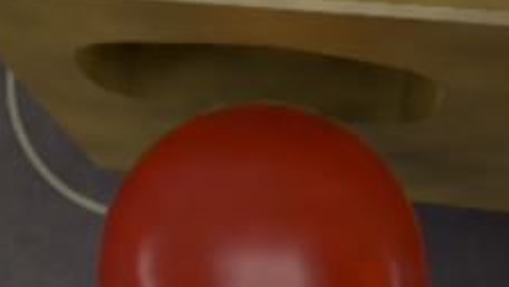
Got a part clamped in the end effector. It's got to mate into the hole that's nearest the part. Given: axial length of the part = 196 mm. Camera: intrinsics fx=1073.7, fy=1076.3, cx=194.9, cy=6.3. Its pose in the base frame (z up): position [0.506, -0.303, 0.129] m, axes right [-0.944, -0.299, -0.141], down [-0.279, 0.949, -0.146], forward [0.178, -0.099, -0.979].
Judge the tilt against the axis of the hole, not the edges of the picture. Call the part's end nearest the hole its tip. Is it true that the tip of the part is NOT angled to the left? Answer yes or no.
no

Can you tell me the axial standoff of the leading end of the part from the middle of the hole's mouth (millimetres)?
1 mm

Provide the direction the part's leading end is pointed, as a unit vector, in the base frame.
[0.38, -0.90, -0.19]

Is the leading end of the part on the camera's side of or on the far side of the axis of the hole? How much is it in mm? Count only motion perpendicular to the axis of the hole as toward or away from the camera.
0 mm

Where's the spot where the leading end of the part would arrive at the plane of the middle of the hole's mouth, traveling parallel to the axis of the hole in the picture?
(249, 85)

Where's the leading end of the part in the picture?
(246, 107)

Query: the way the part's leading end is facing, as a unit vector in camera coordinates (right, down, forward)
[-0.06, -0.94, 0.35]

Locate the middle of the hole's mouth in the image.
(254, 83)

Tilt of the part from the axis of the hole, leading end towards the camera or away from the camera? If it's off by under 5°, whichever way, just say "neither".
neither

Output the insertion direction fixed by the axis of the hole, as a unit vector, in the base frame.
[0.19, -0.95, -0.25]

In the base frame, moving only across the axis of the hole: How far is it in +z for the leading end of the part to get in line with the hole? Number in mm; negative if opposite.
0
